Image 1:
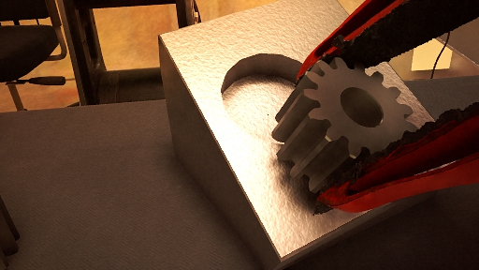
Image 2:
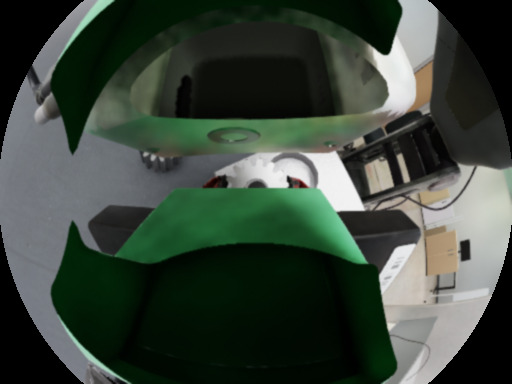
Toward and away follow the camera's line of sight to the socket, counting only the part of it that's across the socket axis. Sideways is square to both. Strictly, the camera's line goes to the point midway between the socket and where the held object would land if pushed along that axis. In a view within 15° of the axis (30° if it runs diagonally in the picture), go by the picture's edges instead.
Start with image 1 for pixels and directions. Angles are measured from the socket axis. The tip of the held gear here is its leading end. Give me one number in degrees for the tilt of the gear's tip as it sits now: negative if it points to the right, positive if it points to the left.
+8°
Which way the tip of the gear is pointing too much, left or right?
It points too much to the left.
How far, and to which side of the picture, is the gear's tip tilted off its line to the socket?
8° to the left
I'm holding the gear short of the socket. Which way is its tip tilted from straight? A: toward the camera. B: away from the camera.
A
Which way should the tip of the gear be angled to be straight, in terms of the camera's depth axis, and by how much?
Away from the camera, 9°
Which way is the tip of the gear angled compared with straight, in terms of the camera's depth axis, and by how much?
Toward the camera, 9°
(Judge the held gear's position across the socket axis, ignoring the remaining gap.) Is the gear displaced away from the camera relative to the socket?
No
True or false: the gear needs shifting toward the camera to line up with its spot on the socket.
False
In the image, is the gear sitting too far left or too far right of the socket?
Right
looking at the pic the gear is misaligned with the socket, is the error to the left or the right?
to the right
